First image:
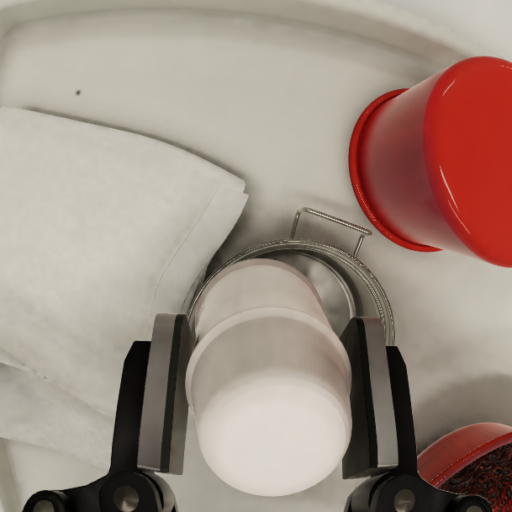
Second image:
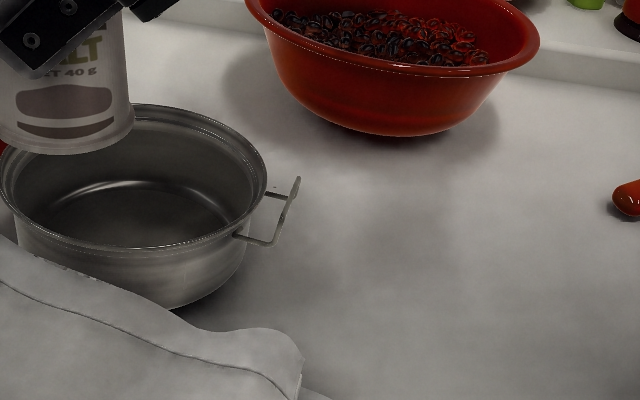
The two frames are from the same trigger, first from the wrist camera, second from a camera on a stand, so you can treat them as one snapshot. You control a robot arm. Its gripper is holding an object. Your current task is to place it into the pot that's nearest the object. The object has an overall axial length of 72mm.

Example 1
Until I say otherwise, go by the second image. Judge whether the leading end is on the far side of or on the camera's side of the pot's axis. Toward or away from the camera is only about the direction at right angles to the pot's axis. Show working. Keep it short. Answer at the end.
The second image: leading end at [64, 119], pot at [137, 166]
The first image: leading end at [260, 322], pot at [292, 350]
Let g be the gap along the axis, d the offset away from the second image's camera, and s the offset to the right in the second image
s ≈ -24.4 mm
In the second image it looks 15.4 mm out along the axis: 0.84 g + 0.55 d + 0.03 s = 15.4
In the first image it looks -7.9 mm across the axis (right is positive): 0.98 d - 0.21 s = -7.9
Solving: g = 27.9 mm, d = -13.3 mm
Answer: Camera's side
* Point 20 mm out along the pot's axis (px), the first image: [299, 369]
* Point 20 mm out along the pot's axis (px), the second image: [137, 120]
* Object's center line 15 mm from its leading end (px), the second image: [61, 78]
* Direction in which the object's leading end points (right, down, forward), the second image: [-0.13, 0.81, 0.57]
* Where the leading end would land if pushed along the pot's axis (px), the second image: [68, 187]
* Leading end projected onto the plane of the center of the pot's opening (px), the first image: [256, 301]
